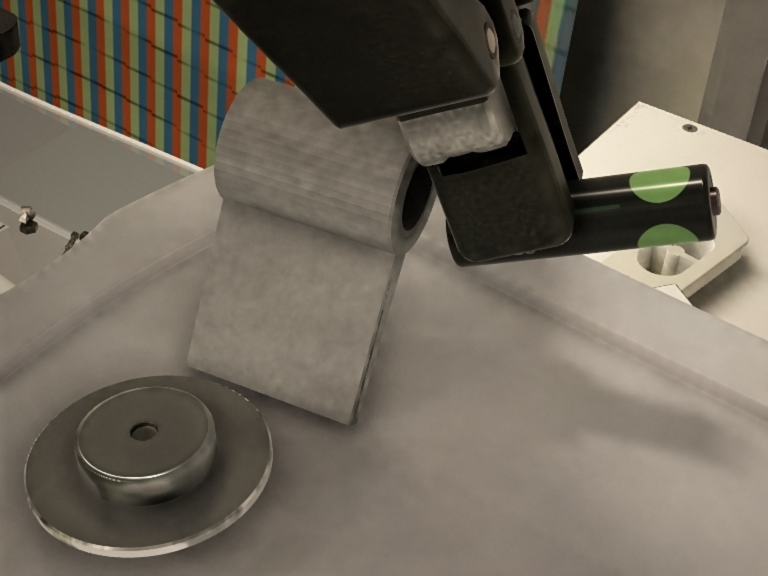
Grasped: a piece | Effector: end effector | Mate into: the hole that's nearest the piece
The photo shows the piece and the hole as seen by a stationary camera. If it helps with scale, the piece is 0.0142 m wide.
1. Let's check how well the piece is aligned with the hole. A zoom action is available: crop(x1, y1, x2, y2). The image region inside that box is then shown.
crop(290, 90, 690, 490)
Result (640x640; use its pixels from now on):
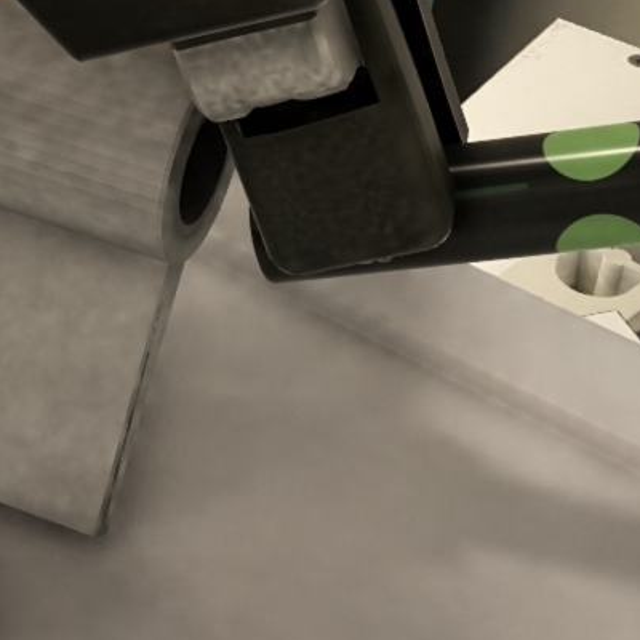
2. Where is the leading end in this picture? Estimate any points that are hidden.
(262, 227)
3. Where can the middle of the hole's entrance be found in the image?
(205, 165)
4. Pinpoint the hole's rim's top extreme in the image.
(224, 104)
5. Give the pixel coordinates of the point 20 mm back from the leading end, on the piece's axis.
(423, 208)
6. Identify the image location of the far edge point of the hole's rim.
(222, 171)
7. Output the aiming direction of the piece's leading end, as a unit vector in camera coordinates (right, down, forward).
[-0.94, 0.10, 0.32]
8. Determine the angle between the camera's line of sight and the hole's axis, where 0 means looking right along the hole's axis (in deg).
73
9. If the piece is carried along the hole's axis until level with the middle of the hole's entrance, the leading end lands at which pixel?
(204, 208)
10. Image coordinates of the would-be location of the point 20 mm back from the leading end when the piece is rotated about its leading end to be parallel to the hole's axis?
(417, 275)
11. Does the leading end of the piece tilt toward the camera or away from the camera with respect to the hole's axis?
Away
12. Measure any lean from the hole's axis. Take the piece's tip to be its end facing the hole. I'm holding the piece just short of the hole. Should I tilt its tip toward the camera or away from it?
Toward the camera.
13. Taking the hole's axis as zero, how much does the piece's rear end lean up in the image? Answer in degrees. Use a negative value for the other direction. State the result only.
23
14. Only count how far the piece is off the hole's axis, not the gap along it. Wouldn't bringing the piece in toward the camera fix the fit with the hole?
Yes
